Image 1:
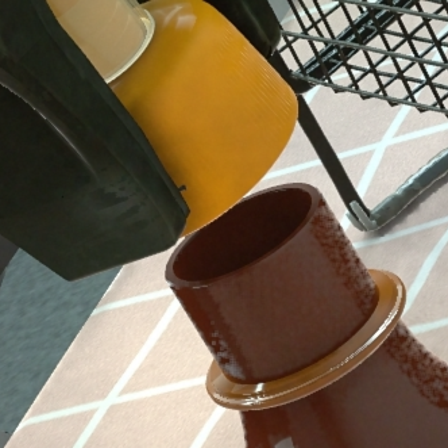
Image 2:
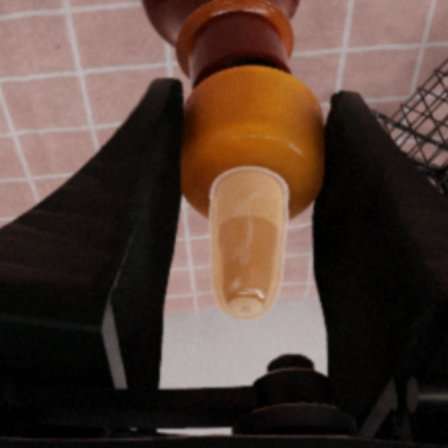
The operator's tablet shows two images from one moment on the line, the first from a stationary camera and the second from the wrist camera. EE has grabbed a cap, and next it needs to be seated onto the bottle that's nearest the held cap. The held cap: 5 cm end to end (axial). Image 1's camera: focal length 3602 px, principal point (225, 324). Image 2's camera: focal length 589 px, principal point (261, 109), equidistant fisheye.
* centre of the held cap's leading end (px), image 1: (203, 166)
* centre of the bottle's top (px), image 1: (242, 233)
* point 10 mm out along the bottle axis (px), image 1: (208, 175)
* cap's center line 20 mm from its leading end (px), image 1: (118, 62)
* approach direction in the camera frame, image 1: [0.47, 0.80, 0.39]
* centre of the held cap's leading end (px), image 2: (252, 123)
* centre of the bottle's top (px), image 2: (243, 92)
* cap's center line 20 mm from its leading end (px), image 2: (251, 187)
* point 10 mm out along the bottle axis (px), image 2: (249, 120)
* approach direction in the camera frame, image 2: [-0.16, -0.67, 0.73]
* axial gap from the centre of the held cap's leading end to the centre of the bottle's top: 11 mm
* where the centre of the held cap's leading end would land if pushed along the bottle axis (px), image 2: (245, 91)
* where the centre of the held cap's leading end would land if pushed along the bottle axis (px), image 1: (241, 232)

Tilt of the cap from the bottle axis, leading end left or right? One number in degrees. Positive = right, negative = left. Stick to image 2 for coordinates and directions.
8

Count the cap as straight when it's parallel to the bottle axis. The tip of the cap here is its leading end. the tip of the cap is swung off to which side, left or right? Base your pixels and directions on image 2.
right

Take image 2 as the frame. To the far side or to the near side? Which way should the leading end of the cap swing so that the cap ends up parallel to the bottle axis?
near side
